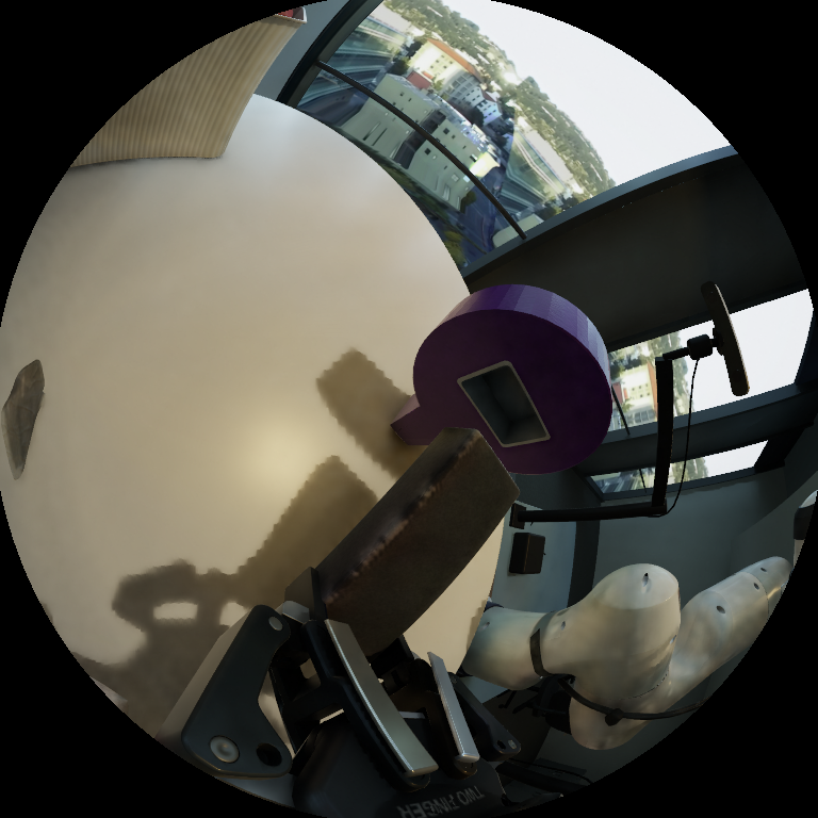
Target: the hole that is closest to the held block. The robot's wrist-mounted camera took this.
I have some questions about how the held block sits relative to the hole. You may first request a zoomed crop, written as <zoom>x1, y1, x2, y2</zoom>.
<zoom>170, 320, 630, 780</zoom>
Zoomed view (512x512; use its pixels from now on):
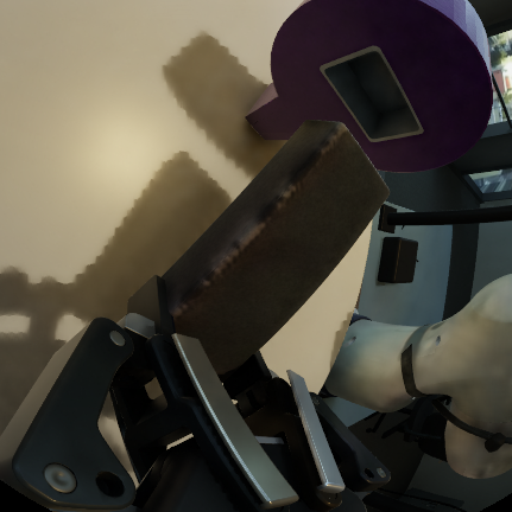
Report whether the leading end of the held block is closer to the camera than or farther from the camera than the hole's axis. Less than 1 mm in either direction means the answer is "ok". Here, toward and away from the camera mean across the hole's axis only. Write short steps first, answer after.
Leading end at [351, 154], hole at [374, 100]
Gap along the axis ≈ 36.8 mm
Pushed straight in, it lands at [372, 103]
Its miss has a component of 3.7 px farther from the camera
Scale that way ≈ 1.31 px/mm
Offset = 3.7 / 1.31 = 2.8 mm
So: Farther
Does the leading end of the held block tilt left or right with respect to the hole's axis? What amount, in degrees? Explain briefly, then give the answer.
Leading end at [351, 154]
50 mm back along its center line: [283, 237]
If it were straight, that would be at [308, 246]
The difference has a component of 28.0 px left
At about 2.37 px/mm, that's 28.0 / 2.37 = 11.8 mm
Its tail end leans asin(11.8 / 50) = 14° that way, so its leading end points right
So: Right, 14°
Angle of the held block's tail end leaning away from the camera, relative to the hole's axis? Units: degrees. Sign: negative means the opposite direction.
14
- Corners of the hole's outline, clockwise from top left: [322, 69], [377, 49], [422, 130], [370, 139]
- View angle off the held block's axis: 69°
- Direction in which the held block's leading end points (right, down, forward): [0.66, -0.69, 0.31]
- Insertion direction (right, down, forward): [0.47, -0.65, 0.60]
